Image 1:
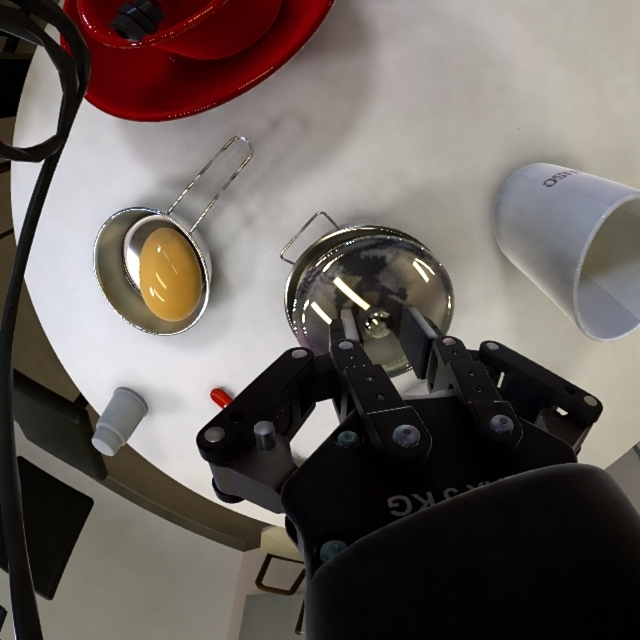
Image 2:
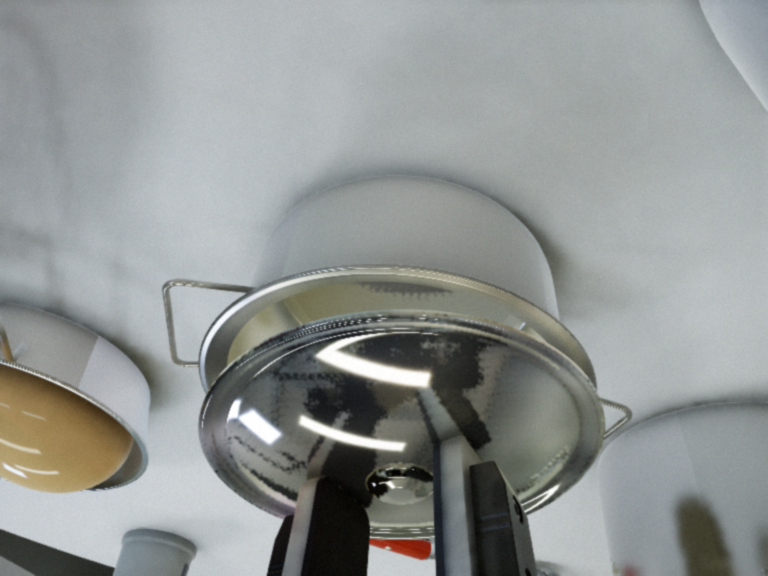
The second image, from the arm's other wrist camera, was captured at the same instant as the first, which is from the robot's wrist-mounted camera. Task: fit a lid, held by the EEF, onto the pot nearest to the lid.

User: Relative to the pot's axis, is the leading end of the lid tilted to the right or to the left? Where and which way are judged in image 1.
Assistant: Left
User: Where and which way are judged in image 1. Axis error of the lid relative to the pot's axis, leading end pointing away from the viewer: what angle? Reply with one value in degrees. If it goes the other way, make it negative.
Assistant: 0
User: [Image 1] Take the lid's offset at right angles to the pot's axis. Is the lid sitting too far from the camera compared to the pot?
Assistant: No
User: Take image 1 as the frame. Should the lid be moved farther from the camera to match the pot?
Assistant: Yes
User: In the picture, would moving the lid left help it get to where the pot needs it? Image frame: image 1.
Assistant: Yes
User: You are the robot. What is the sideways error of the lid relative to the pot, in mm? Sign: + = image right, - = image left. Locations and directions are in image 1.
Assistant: +4 mm
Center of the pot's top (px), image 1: (367, 306)
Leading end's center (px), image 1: (376, 316)
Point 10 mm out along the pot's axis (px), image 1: (368, 315)
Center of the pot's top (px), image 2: (393, 402)
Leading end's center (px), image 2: (400, 447)
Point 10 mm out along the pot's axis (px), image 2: (390, 437)
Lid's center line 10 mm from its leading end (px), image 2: (401, 487)
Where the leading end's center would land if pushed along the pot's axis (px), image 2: (404, 395)
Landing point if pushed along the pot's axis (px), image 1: (374, 303)
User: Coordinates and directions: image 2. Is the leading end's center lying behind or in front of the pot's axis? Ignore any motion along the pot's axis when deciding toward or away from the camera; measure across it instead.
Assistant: In front
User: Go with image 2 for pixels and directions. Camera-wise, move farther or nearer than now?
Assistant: Farther
